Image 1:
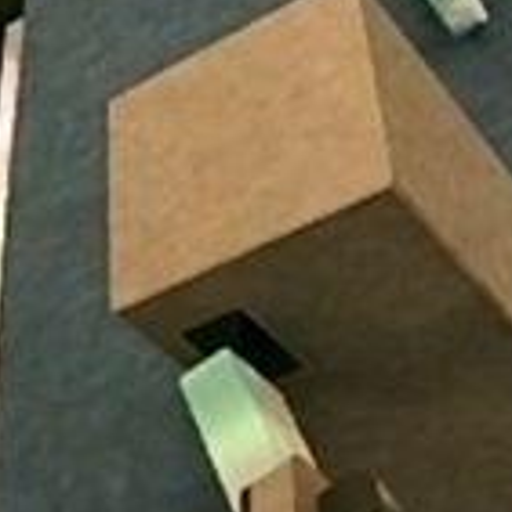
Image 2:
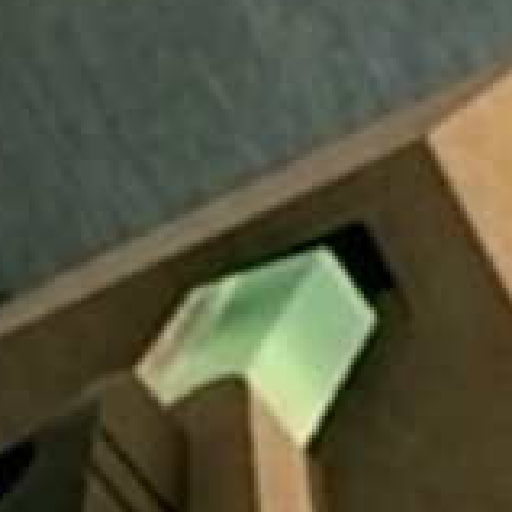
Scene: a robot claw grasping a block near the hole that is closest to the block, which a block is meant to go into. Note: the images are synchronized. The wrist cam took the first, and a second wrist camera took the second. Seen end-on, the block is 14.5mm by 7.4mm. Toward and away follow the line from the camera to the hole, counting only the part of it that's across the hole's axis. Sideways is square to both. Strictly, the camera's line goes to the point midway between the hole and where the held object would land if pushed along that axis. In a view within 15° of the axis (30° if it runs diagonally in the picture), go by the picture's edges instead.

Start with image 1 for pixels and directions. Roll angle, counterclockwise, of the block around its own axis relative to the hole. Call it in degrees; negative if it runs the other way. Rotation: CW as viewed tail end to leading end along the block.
-3

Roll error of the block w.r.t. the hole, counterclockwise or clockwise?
clockwise

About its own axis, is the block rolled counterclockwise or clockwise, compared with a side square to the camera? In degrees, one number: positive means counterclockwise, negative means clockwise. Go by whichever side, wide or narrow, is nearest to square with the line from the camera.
+16

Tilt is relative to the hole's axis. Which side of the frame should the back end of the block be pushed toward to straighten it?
Left

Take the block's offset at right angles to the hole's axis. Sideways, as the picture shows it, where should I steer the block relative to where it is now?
Further right

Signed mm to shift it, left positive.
-2 mm

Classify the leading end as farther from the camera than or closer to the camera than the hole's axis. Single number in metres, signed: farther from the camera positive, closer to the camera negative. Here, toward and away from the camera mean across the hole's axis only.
0.000
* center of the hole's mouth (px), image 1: [243, 351]
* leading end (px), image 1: [230, 385]
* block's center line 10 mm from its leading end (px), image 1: [258, 447]
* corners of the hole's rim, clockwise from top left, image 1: [177, 334], [238, 307], [306, 367], [247, 391]
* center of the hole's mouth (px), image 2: [311, 299]
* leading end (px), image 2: [283, 302]
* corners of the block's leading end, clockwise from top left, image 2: [192, 287], [327, 243], [379, 318], [243, 356]
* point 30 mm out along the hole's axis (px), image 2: [102, 473]
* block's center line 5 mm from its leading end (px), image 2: [256, 343]
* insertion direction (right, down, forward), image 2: [0.45, -0.24, 0.86]
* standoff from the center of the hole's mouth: 0.005 m
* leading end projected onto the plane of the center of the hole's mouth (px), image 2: [313, 278]
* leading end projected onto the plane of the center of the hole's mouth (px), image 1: [227, 350]
